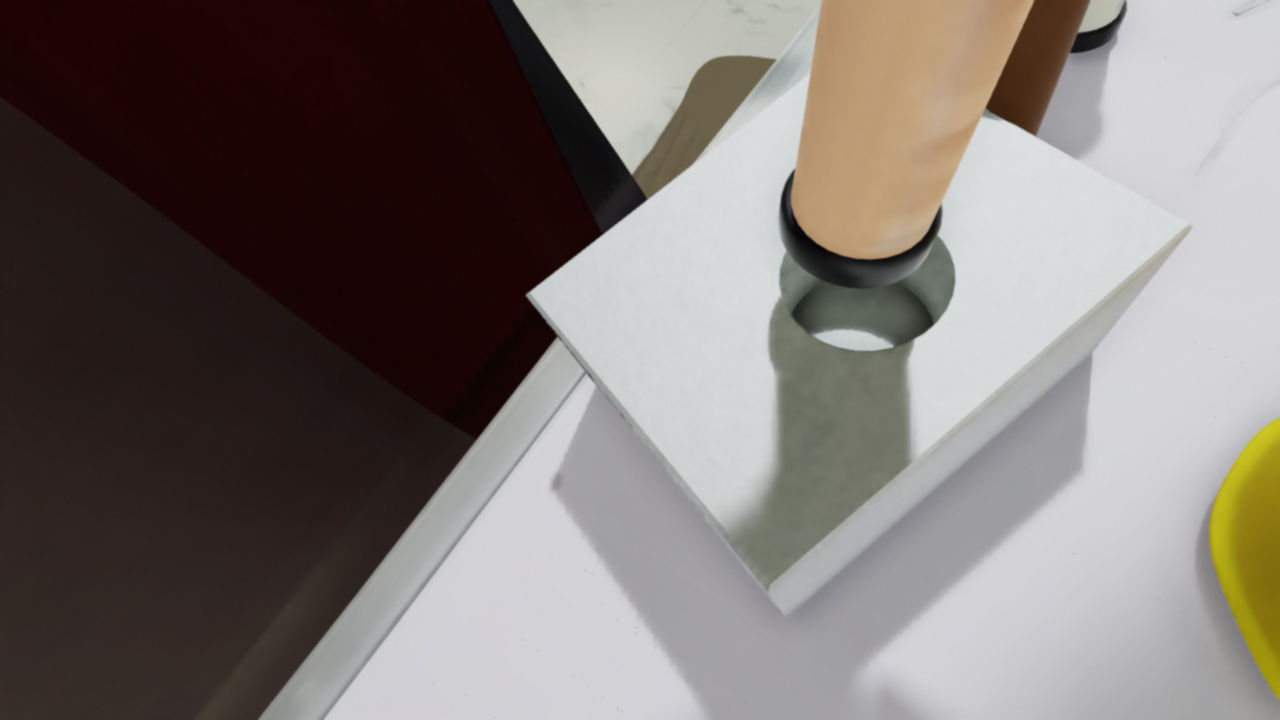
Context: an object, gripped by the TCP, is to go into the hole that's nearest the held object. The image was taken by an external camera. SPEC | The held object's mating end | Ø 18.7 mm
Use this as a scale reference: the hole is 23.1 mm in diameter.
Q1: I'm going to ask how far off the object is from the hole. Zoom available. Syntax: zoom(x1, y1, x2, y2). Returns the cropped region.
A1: zoom(580, 0, 1090, 510)
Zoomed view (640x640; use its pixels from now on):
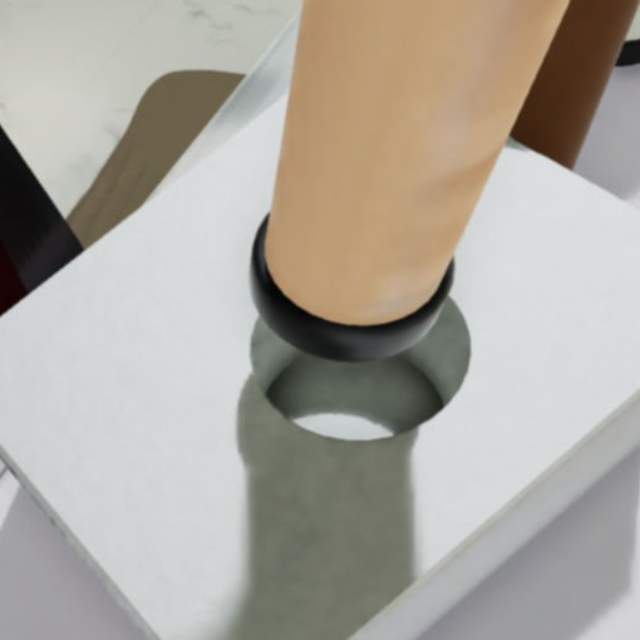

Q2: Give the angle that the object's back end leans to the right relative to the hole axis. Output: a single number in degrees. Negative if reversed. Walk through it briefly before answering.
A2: Bottom at (343, 284)
30 mm back along its center line: (441, 8)
If it were straight, that would be at (357, 17)
The difference has a component of 84.3 px to the right
At about 16.08 px/mm, that's 84.3 / 16.08 = 5.2 mm
Its back end leans asin(5.2 / 30) = 10° that way, so its bottom points to the left
Answer: 10

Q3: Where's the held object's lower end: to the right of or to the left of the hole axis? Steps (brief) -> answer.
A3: Bottom at (343, 284), hole at (356, 345)
Gap along the axis ≈ 11.5 mm
Pushed straight in, it lands at (339, 347)
Its miss has a component of 16.6 px to the left
Scale that way ≈ 9.51 px/mm
Offset = 16.6 / 9.51 = 1.7 mm
Answer: left

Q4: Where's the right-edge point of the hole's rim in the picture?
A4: (471, 348)

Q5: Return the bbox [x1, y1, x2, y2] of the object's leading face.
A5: [248, 211, 441, 365]

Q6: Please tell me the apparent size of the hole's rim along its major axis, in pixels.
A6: 221

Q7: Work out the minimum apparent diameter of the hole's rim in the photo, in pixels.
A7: 179
